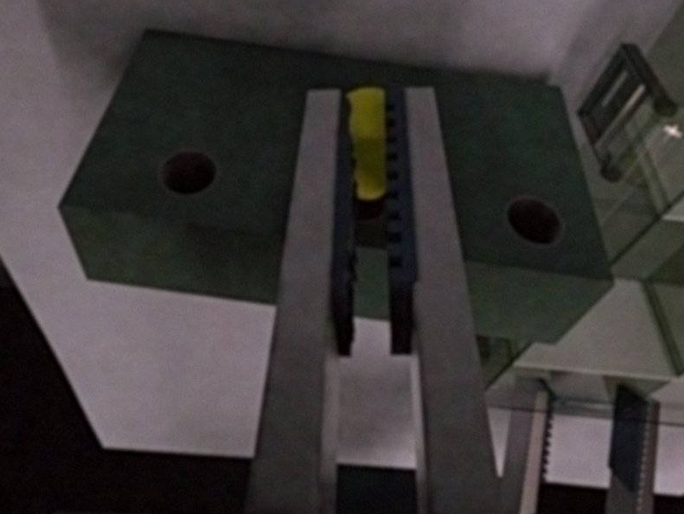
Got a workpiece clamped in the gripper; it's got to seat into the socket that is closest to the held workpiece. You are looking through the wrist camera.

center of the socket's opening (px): (361, 196)
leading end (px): (367, 186)
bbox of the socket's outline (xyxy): [334, 174, 388, 219]
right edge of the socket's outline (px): (388, 204)
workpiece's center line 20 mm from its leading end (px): (369, 126)
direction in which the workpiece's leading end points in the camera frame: [0.04, 0.65, 0.75]
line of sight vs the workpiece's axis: 35°
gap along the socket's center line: 3.8 mm
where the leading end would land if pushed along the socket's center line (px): (364, 196)

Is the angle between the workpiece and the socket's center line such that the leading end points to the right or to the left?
right

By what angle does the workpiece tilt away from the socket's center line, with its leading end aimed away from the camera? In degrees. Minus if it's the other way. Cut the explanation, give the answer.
4

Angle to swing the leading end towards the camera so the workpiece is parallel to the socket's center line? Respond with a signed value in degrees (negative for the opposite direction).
4

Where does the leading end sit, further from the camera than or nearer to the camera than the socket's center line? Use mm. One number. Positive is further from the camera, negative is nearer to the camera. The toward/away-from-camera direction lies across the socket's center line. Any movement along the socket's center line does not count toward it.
0.2
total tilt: 8°
